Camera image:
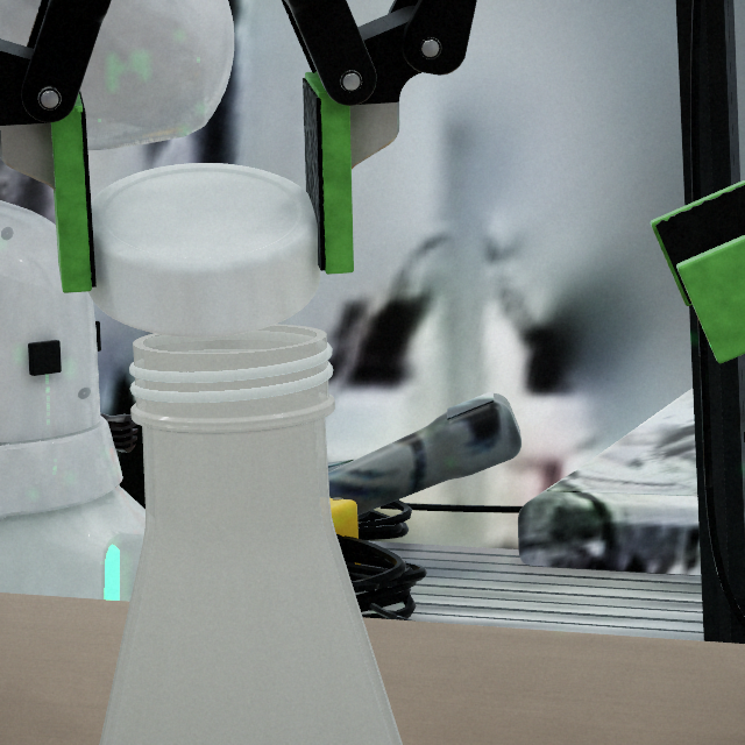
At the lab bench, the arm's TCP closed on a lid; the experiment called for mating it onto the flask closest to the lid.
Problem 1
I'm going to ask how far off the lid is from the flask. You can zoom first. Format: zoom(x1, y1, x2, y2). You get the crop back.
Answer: zoom(0, 30, 410, 440)
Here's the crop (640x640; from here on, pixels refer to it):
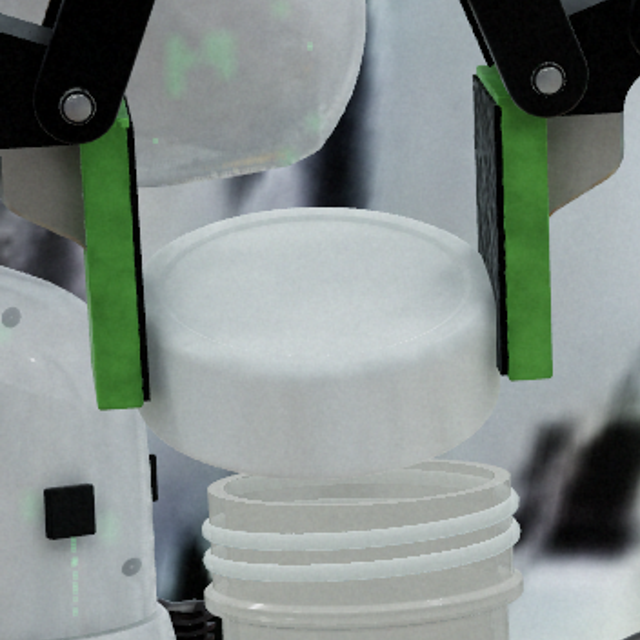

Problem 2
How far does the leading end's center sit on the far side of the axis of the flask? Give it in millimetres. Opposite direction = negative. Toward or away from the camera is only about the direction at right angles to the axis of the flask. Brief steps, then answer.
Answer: Leading end at [317, 393], flask at [357, 481]
Gap along the axis ≈ 13.4 mm
Pushed straight on, it lands at [322, 482]
Its miss has a component of 0.9 px further from the camera
Scale that way ≈ 1.01 px/mm
Offset = 0.9 / 1.01 = 0.9 mm
Answer: 0.9

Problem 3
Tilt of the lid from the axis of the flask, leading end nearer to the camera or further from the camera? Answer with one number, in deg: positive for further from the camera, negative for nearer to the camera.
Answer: 21

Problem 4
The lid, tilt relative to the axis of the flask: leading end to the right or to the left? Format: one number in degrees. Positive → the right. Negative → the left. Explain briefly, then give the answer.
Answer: Leading end at [317, 393]
10 mm back along its center line: [316, 334]
If it were straight, that would be at [314, 326]
The difference has a component of 1.5 px to the right
At about 6.75 px/mm, that's 1.5 / 6.75 = 0.2 mm
Its top leans asin(0.2 / 10) = 1° that way, so its leading end points to the left
Answer: -1

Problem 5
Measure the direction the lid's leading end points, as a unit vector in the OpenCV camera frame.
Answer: [-0.01, 0.86, 0.51]

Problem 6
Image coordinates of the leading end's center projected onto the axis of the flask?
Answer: [352, 392]
